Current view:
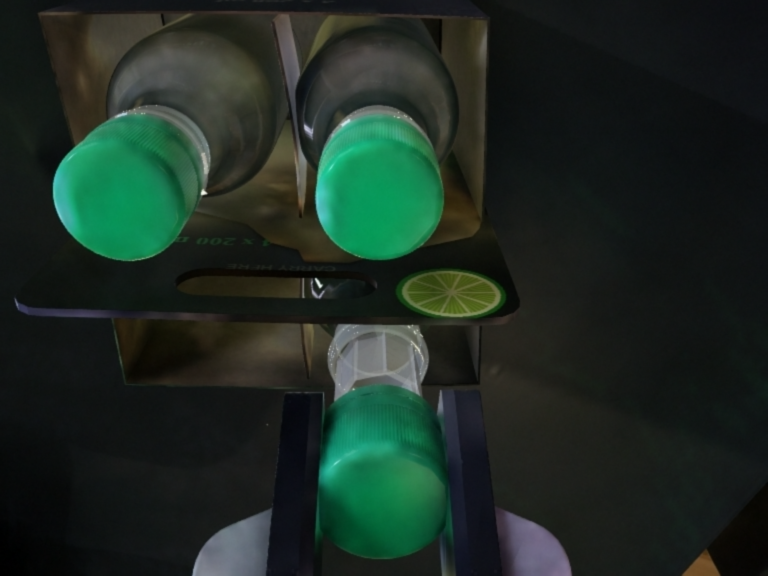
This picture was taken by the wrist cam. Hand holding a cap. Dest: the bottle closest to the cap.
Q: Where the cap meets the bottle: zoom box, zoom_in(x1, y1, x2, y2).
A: zoom_in(180, 230, 520, 570)
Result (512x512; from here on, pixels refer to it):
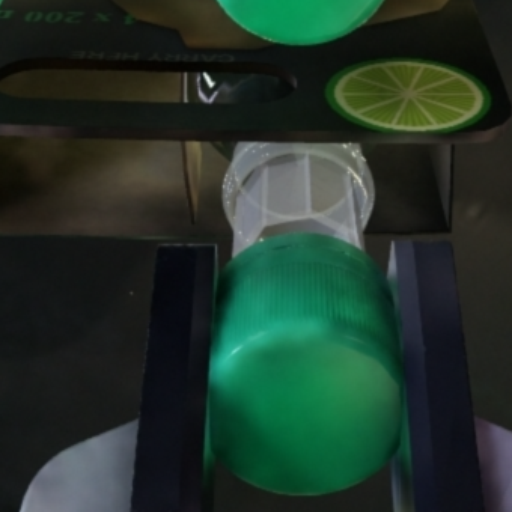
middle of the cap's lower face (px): (300, 313)
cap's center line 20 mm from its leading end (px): (306, 412)
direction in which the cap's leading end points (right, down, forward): [-0.04, -0.39, 0.92]
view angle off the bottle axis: 37°
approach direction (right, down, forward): [-0.02, -0.46, 0.89]
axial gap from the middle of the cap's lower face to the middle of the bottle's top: 21 mm
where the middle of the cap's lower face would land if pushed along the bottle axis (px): (298, 224)
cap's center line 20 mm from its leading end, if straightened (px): (303, 423)
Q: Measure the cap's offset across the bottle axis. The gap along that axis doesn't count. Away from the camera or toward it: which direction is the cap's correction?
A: Away from the camera.
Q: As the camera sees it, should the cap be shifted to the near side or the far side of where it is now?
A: the far side
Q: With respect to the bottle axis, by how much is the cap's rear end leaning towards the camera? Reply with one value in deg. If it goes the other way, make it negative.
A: 4
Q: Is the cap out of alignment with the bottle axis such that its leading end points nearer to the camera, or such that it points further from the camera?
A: further
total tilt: 5°
